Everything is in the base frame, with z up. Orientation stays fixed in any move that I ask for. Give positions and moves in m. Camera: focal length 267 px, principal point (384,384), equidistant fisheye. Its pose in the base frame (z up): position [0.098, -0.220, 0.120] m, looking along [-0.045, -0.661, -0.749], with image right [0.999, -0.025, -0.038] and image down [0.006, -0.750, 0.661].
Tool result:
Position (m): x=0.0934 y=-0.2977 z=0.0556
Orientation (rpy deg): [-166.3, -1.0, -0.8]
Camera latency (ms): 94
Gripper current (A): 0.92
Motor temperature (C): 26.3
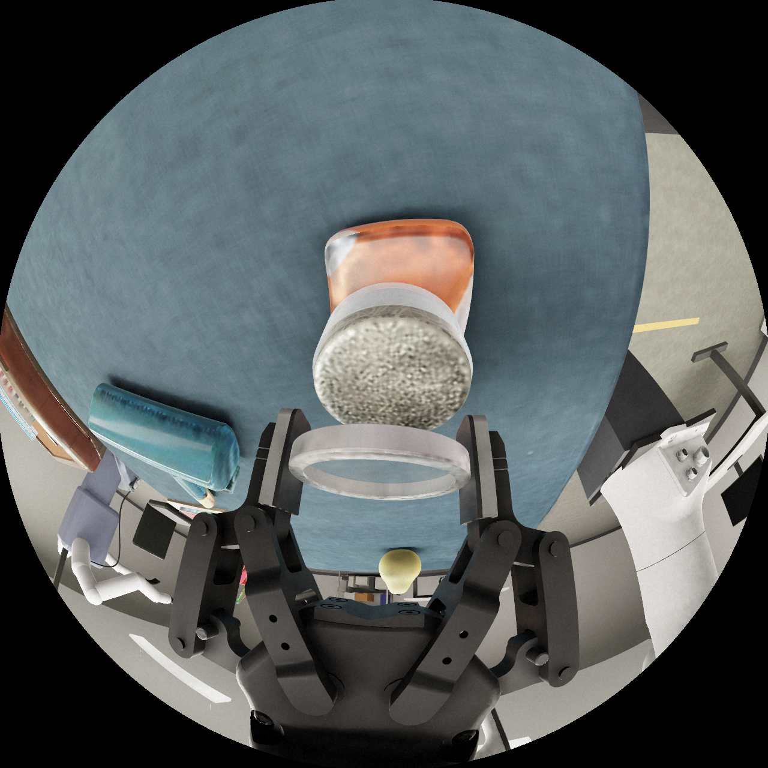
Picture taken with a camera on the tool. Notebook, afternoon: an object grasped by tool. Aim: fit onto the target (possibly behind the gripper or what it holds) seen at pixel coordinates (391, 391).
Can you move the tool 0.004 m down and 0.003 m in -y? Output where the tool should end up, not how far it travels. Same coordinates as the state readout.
x=0.0934 y=-0.3007 z=0.0516
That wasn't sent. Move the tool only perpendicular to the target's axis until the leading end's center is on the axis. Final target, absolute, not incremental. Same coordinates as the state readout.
x=0.0973 y=-0.2790 z=0.0556
